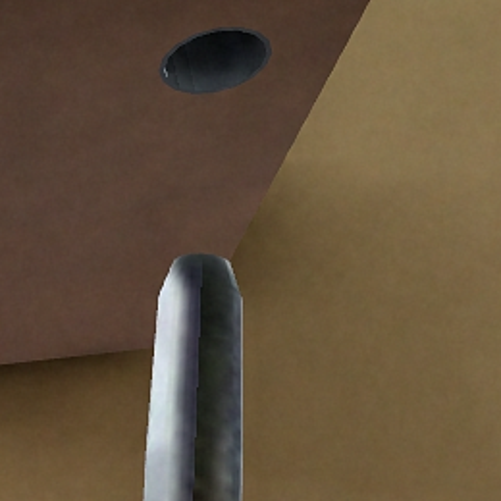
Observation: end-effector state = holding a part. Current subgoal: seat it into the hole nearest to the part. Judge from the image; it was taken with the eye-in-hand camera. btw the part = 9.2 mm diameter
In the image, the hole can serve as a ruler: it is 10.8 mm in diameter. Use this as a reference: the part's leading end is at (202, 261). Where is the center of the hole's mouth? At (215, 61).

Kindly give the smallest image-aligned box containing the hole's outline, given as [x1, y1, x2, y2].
[164, 30, 266, 90]
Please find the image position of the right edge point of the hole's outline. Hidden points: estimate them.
(267, 49)
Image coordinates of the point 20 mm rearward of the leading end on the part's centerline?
(194, 452)
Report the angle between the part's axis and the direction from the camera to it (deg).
66.0°
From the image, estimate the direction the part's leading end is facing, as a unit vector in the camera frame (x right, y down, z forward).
[0.03, -0.96, 0.29]
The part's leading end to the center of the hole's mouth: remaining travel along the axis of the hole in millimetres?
21.2 mm
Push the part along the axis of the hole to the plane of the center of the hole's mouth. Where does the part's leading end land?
(162, 78)
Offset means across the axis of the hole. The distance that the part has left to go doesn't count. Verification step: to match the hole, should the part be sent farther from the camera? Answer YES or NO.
NO
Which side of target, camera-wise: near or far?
Far.
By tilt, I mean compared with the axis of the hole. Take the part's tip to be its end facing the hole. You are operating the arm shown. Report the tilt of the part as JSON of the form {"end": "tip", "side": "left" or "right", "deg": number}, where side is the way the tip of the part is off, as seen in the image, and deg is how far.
{"end": "tip", "side": "right", "deg": 13.1}
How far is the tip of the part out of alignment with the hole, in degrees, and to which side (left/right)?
13.1 degrees, right
